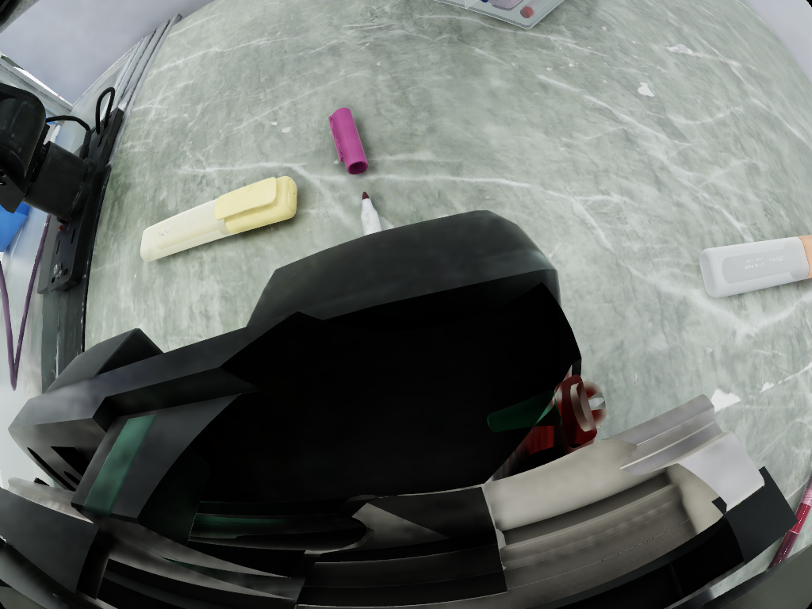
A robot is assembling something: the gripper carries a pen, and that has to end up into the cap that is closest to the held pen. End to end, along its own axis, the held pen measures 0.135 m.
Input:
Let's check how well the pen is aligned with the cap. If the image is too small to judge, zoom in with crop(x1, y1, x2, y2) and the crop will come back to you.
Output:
crop(320, 160, 420, 260)
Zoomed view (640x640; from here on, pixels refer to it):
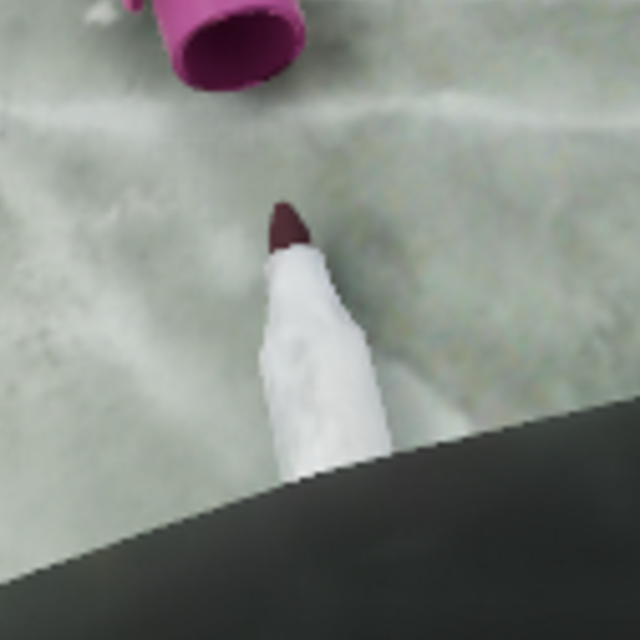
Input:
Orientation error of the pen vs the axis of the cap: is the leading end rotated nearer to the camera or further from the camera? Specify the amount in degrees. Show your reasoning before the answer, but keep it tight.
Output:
If it were straight, the pen would be seen about 57° from end-on
It's seen about 54° from end-on
Its tail end leans 57 - 54 = 3° nearer to the camera, so its leading end points further from the camera
=> Further, 3 degrees
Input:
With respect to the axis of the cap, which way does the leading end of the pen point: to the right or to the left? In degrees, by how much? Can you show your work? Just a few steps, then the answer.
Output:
Leading end at (281, 203)
20 mm back along its center line: (328, 421)
If it were straight, that would be at (350, 423)
The difference has a component of 21.1 px to the left
At about 13.85 px/mm, that's 21.1 / 13.85 = 1.5 mm
Its tail end leans asin(1.5 / 20) = 4° that way, so its leading end points to the right
=> Right, 4 degrees
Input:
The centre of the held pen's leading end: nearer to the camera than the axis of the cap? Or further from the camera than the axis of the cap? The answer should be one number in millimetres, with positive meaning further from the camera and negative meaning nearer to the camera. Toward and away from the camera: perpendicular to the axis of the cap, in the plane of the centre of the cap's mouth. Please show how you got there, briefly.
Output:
Leading end at (281, 203), cap at (239, 50)
Gap along the axis ≈ 13.0 mm
Pushed straight in, it lands at (241, 74)
Its miss has a component of 23.3 px further from the camera
Scale that way ≈ 7.42 px/mm
Offset = 23.3 / 7.42 = 3.1 mm
=> 3.1
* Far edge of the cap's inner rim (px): (250, 83)
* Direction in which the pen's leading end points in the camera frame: [-0.22, -0.93, 0.28]
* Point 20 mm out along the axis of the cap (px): (304, 255)
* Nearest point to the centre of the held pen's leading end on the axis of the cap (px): (280, 180)
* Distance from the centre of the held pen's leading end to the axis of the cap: 3.2 mm
